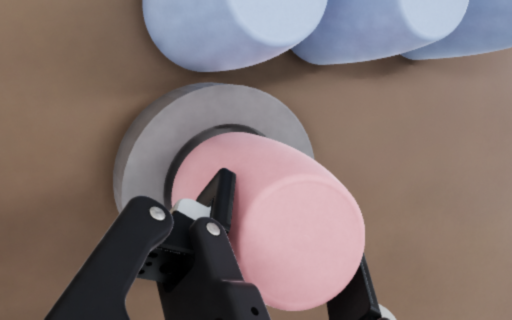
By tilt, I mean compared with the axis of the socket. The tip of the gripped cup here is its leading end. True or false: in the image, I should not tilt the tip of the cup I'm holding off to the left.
False

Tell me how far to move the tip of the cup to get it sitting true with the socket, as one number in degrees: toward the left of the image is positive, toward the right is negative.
9°

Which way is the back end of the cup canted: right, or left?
It's canted left.

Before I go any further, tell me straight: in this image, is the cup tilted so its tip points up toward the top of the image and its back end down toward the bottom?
No
